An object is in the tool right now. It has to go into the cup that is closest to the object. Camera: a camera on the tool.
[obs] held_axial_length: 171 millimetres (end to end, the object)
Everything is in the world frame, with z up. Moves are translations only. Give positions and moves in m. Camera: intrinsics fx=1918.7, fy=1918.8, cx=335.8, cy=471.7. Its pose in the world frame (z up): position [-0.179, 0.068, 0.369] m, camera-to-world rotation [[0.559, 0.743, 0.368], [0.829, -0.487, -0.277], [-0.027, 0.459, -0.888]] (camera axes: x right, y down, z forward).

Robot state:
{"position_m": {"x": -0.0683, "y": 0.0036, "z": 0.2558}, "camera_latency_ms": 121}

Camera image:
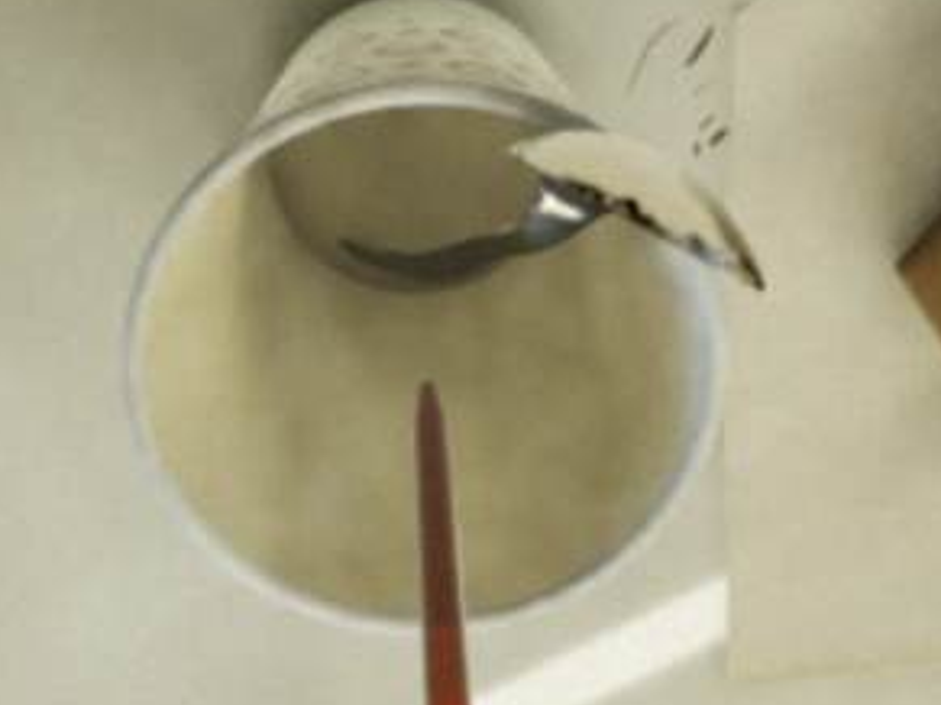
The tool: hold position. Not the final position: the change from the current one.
{"x": 0.0000, "y": 0.0000, "z": 0.0000}
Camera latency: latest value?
121 ms
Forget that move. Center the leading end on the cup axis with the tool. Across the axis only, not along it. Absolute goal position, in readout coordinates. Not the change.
{"x": -0.0683, "y": 0.0033, "z": 0.2558}
